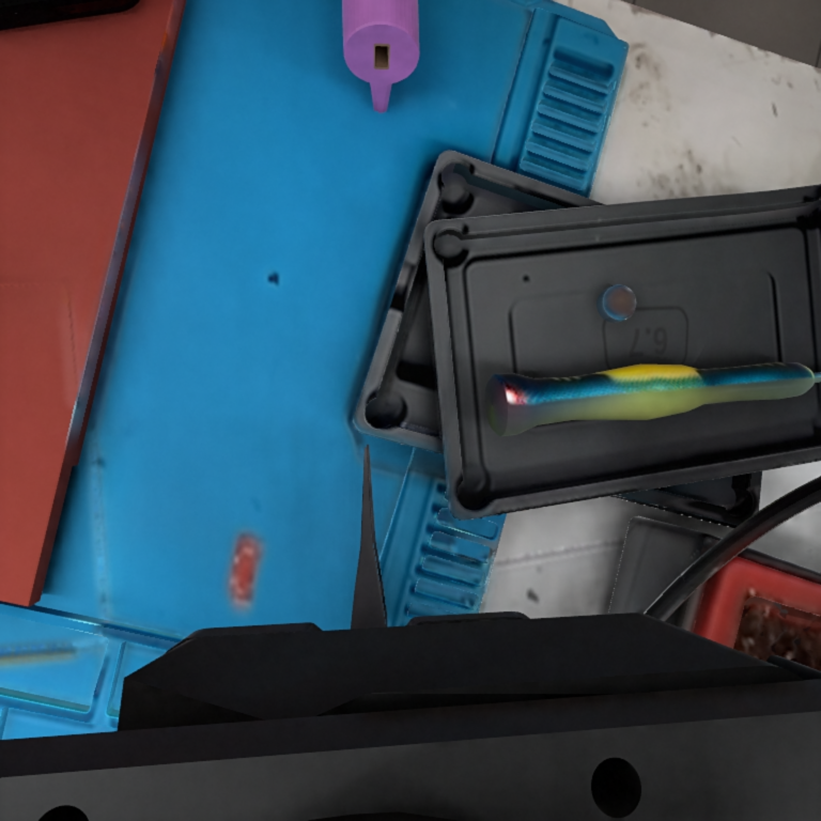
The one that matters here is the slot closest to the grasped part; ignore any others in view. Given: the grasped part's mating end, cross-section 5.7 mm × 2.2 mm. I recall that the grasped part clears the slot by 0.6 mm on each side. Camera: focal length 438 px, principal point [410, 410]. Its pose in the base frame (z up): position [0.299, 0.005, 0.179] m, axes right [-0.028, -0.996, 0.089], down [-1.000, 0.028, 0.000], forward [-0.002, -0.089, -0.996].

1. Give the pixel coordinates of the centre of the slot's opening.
[381, 57]
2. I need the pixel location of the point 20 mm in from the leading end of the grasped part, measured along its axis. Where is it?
[368, 519]
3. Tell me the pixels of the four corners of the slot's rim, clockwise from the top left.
[375, 45], [388, 46], [387, 67], [375, 67]
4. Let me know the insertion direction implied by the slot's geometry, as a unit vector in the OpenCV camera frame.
[-0.03, -1.00, 0.00]
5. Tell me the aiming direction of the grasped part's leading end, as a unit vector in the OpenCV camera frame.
[-0.02, -1.00, -0.07]
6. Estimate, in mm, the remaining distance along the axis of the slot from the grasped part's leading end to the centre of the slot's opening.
102.0 mm
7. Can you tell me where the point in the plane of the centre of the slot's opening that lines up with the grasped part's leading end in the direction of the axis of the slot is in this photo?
[355, 61]
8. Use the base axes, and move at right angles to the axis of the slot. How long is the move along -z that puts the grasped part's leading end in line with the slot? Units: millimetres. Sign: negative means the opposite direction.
-1.7
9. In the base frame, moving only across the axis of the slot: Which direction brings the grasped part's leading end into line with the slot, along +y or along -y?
-y
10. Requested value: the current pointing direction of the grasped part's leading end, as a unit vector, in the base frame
[1.00, 0.00, 0.07]
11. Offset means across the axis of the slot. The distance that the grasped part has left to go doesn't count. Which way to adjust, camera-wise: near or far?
Near.
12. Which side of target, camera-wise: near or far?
Far.
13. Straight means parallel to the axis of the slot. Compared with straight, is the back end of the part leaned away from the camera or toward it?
Away from the camera
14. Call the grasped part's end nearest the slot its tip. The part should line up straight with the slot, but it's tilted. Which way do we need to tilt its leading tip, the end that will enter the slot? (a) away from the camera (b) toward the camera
a
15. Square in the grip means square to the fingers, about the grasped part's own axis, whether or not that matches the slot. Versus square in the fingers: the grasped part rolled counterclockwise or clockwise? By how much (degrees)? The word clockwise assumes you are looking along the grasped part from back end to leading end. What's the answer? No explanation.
6.4 degrees counterclockwise
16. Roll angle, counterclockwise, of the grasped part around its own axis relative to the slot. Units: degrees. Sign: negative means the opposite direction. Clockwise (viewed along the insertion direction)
6.4
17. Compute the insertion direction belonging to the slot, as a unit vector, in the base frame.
[1.00, 0.00, 0.00]
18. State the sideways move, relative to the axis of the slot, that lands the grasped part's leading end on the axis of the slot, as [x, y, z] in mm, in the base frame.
[0.0, -6.9, 1.7]
